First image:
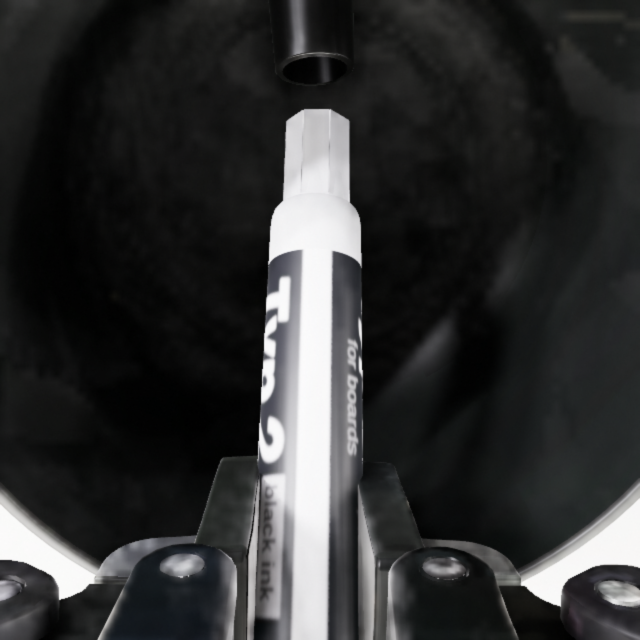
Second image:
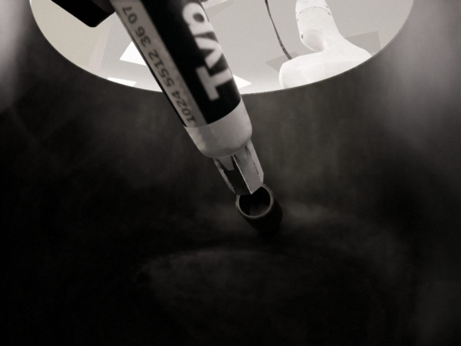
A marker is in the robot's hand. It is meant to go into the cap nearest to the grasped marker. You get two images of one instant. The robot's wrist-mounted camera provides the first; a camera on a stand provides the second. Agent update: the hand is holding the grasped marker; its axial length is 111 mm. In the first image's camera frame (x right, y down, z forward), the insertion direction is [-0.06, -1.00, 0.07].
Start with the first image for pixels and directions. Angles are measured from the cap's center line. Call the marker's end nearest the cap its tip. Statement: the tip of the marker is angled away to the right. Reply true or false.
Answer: true
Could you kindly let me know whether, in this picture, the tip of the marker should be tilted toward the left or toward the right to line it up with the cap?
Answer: The tip should be tilted toward the left.
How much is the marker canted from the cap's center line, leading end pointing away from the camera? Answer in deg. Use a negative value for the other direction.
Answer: +16
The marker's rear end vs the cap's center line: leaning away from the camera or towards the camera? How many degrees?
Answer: Towards, 16°
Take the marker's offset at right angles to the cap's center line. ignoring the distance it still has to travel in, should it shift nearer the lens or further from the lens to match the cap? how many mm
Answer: further from the lens, 3.1 mm
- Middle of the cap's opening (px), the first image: (314, 70)
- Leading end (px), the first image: (318, 128)
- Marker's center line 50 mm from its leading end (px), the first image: (312, 372)
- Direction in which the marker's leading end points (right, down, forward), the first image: [0.02, -0.94, 0.34]
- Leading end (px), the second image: (246, 180)
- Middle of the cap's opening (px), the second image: (254, 200)
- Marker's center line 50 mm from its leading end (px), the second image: (176, 40)
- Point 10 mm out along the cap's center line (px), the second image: (248, 192)
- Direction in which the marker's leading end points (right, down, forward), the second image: [0.36, 0.65, 0.67]
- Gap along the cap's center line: 13.1 mm
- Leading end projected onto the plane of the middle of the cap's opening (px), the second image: (254, 193)
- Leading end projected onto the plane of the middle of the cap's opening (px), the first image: (314, 64)
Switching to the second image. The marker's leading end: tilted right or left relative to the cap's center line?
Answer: Right
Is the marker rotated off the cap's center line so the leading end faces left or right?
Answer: Right
